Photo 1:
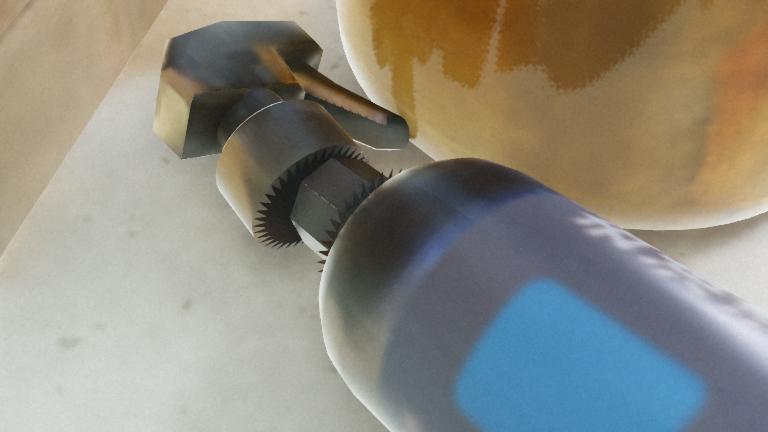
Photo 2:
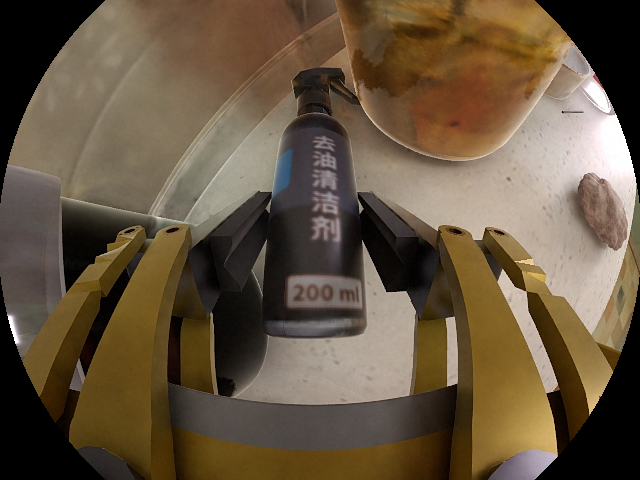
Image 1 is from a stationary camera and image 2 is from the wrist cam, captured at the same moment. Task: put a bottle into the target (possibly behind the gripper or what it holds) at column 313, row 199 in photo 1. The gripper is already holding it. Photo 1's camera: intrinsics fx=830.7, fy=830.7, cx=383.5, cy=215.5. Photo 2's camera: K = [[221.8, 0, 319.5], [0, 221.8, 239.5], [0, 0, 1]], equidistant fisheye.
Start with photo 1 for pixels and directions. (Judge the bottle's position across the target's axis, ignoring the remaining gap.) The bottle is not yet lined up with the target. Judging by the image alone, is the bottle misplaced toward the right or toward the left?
Toward the right
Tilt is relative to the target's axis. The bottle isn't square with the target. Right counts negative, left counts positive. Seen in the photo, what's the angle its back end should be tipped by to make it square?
9°
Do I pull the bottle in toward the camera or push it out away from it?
Push it out away from the camera, 3 mm.
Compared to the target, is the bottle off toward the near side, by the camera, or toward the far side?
Toward the near side, 3 mm.
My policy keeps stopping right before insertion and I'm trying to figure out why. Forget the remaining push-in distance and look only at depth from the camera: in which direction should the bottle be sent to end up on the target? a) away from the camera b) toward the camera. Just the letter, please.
a
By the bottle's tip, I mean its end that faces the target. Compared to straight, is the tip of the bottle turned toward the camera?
No
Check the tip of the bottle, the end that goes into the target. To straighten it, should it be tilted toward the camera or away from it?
Toward the camera
